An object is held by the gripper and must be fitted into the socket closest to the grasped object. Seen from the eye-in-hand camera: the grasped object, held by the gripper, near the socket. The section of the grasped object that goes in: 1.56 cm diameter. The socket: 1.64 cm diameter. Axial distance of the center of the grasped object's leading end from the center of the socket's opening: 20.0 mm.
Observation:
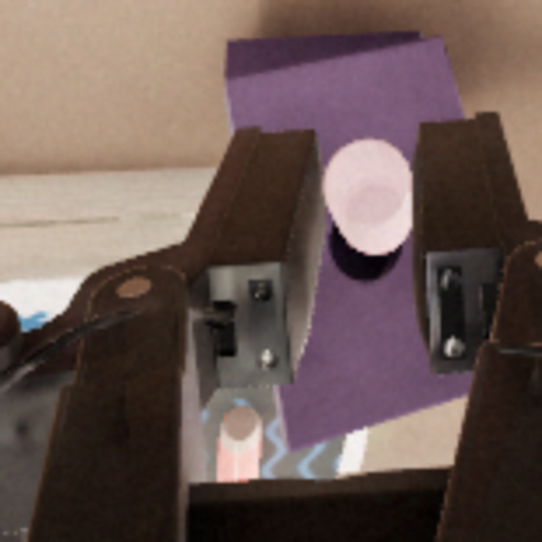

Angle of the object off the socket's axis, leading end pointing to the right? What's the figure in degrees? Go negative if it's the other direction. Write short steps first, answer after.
Leading end at [375, 214]
30 mm back along its center line: [368, 185]
If it were straight, that would be at [402, 190]
The difference has a component of 34.0 px to the left
At about 5.59 px/mm, that's 34.0 / 5.59 = 6.1 mm
Its back end leans asin(6.1 / 30) = 12° that way, so its leading end points to the right
Answer: 12
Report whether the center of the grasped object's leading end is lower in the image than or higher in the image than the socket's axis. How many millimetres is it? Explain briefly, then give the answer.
Leading end at [375, 214], socket at [366, 241]
Gap along the axis ≈ 20.0 mm
Pushed straight in, it lands at [362, 227]
Its miss has a component of 14.8 px toward the top of the picture
Scale that way ≈ 4.71 px/mm
Offset = 14.8 / 4.71 = 3.1 mm
Answer: 3.1 mm higher
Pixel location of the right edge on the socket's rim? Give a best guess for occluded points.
[402, 242]
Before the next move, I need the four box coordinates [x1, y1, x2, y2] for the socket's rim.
[329, 204, 401, 281]
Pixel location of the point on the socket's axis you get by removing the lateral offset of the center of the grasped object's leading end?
[380, 230]
